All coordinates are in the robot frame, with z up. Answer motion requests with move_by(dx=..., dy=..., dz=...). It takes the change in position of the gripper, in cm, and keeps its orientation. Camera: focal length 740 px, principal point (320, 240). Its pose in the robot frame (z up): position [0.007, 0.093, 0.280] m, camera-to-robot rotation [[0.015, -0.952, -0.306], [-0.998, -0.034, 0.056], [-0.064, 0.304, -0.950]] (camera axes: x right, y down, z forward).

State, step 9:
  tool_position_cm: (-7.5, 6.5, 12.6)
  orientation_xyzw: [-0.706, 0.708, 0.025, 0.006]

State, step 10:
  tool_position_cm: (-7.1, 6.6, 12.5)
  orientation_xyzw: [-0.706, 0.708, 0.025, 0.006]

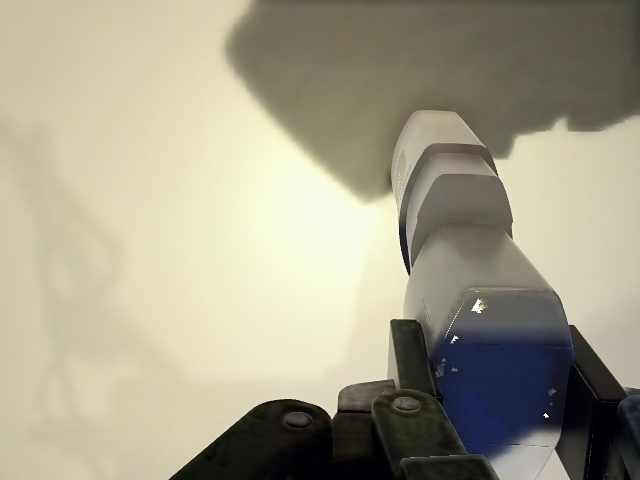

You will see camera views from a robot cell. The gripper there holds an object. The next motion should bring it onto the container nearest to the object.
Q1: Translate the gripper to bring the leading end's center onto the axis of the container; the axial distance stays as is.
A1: move_by(dx=1.5, dy=0.1, dz=0.0)
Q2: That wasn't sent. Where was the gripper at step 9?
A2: (-7.5, 6.5, 12.6)
